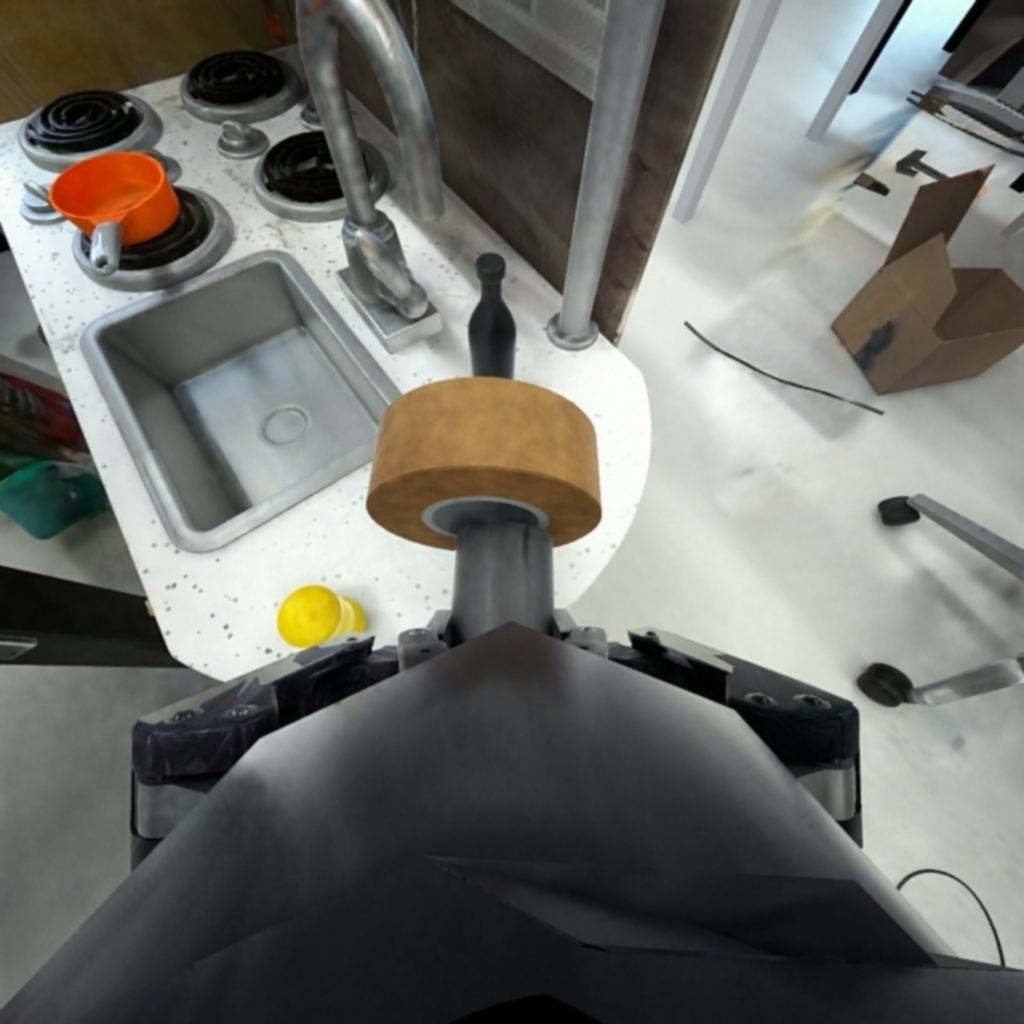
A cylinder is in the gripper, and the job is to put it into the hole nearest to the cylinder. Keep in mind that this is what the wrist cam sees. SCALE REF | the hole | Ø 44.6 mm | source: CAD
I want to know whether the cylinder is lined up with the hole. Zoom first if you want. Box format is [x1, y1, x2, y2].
[400, 440, 650, 690]
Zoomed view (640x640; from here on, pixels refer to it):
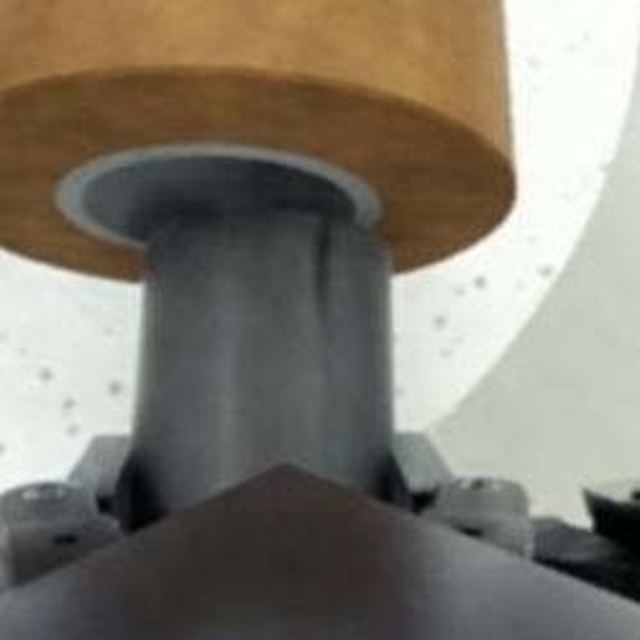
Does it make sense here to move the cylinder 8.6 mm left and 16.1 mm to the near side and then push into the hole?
Yes. It's already straight, so go ahead.
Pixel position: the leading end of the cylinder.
[268, 252]
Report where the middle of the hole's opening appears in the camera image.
[219, 210]
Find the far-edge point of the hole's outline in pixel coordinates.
[220, 253]
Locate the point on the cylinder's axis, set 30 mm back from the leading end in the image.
[264, 423]
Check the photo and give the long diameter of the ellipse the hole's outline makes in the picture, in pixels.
274 px
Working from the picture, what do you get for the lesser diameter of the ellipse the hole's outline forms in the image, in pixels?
97 px
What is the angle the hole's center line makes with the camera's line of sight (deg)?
69.3°
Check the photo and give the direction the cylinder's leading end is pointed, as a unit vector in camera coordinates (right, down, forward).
[0.01, -0.92, 0.38]
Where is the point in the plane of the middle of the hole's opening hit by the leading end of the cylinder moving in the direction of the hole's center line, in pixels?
[268, 244]
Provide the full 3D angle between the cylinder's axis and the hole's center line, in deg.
0.4°
